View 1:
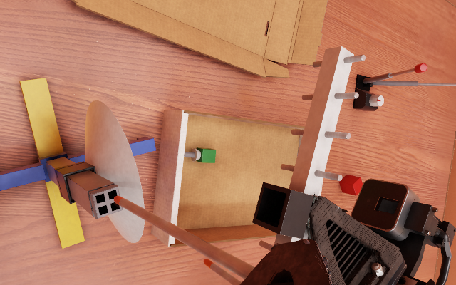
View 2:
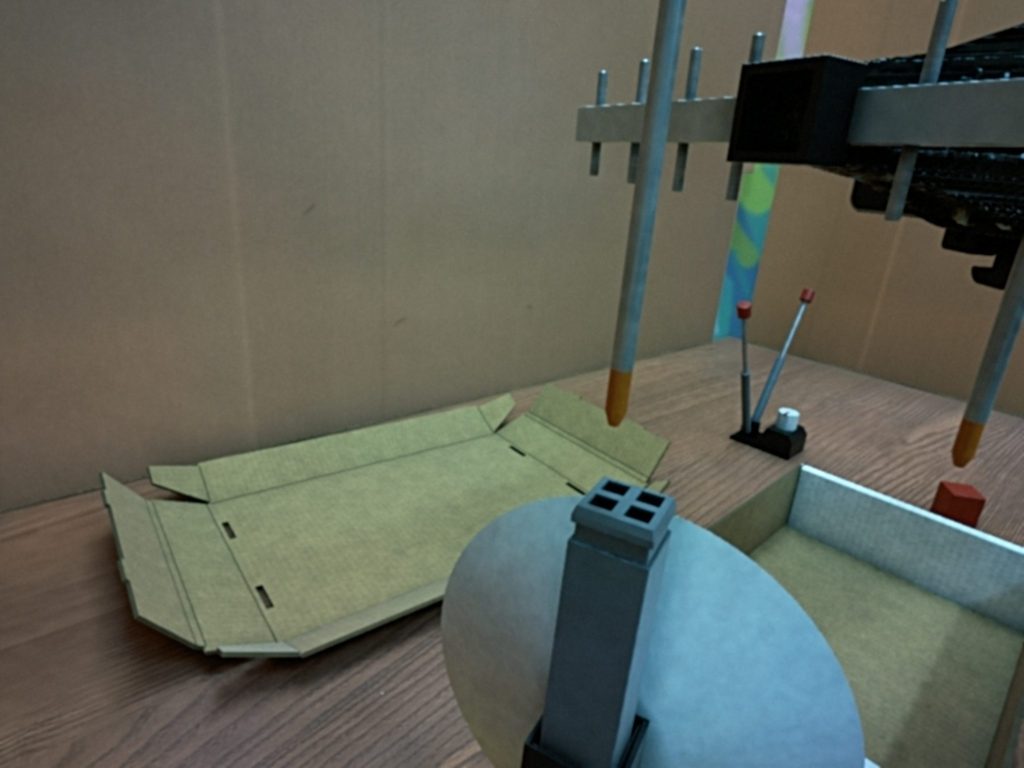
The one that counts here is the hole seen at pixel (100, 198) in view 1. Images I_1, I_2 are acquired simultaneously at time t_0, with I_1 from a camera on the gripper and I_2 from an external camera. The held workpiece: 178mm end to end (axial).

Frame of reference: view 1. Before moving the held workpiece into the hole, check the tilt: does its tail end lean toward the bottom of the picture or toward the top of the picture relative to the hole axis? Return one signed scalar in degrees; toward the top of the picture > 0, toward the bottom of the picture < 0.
+1
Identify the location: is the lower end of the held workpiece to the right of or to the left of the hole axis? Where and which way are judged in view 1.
right
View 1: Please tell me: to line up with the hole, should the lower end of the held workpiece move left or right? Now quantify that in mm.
6 mm left
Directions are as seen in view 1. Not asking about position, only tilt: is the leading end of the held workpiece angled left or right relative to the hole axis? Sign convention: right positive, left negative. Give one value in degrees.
-2
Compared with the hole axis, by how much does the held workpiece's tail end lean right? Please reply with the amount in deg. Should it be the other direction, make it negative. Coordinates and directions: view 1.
+2
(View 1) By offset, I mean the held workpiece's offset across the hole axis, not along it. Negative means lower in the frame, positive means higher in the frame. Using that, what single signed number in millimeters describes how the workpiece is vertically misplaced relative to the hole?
+3 mm
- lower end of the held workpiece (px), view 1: (115,198)
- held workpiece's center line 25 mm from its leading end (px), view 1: (129,205)
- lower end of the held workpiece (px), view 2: (613,425)
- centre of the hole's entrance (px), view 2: (603,502)
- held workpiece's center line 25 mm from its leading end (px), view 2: (628,321)
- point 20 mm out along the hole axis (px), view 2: (614,424)
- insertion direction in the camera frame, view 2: [-0.08, 0.94, 0.34]
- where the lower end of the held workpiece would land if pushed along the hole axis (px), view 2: (604,489)
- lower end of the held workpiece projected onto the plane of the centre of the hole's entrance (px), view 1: (108,193)
